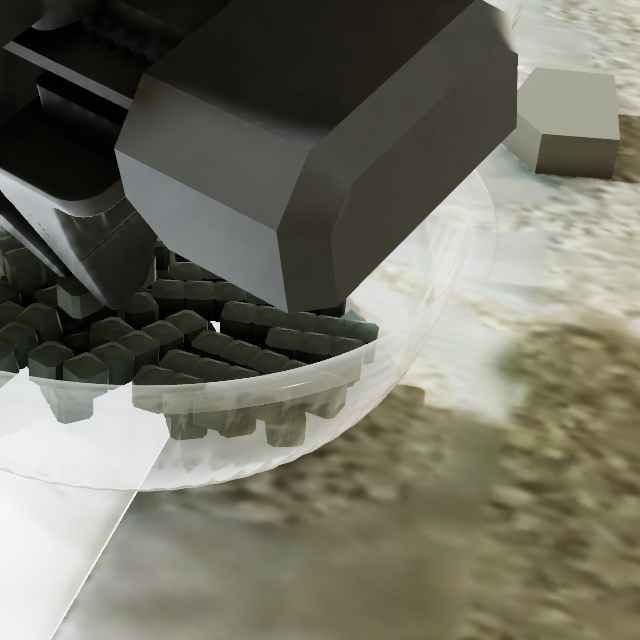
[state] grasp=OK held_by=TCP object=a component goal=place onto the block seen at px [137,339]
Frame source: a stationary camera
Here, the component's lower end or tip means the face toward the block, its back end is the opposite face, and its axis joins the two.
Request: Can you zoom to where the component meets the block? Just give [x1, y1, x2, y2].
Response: [0, 120, 360, 480]
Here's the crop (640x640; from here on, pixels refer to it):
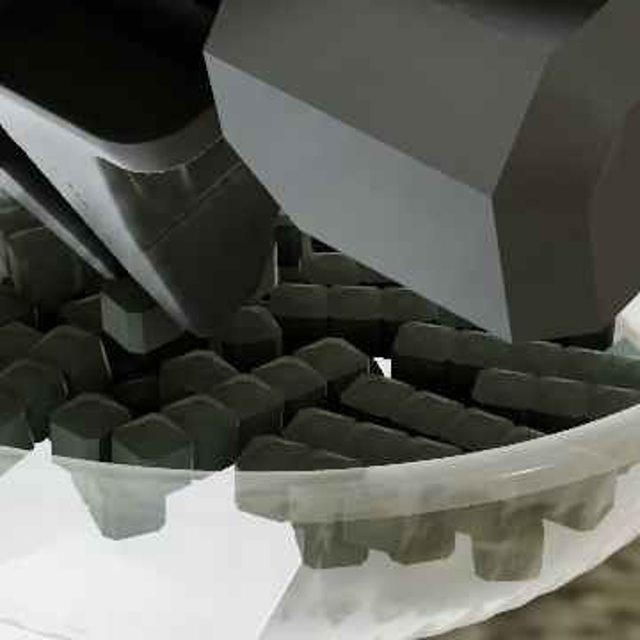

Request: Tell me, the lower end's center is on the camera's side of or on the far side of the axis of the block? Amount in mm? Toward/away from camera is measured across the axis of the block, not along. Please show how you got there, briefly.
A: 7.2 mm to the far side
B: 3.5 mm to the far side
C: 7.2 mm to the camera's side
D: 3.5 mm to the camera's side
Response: Lower end at x=191, y=305, block at x=244, y=390
Gap along the axis ≈ 10.9 mm
Pushed straight on, it lands at x=191, y=374
Its miss has a component of 15.2 px away from the camera
Scale that way ≈ 4.37 px/mm
Offset = 15.2 / 4.37 = 3.5 mm
So: B

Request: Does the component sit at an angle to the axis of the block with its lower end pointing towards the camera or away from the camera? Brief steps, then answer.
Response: Lower end at x=191, y=305
10 mm back along its center line: x=188, y=243
If it were straight, that would be at x=192, y=239
The difference has a component of 3.9 px towards the camera
At about 4.17 px/mm, that's 3.9 / 4.17 = 0.9 mm
Its back end leans asin(0.9 / 10) = 5° that way, so its lower end points away from the camera
So: Away

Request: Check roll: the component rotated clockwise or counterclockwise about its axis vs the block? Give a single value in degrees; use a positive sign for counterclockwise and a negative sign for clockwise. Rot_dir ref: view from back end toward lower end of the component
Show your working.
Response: Across its lower end, its midline runs from x=116, y=340 to x=264, y=270
Matched to the block, that would run from x=118, y=342 to x=262, y=269
So it's rolled about 2° clockwise
So: -2

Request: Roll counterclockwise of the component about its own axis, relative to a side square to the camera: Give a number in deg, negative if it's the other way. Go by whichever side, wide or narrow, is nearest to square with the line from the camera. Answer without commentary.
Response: +33

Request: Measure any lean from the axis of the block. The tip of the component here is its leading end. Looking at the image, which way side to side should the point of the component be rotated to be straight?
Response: Left

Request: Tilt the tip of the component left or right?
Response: Left
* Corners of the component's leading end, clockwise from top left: x=97, y=324, x=245, y=255, x=284, y=286, x=135, y=357
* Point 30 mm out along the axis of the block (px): x=248, y=192
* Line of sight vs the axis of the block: 55°
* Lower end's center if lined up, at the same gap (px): x=246, y=321
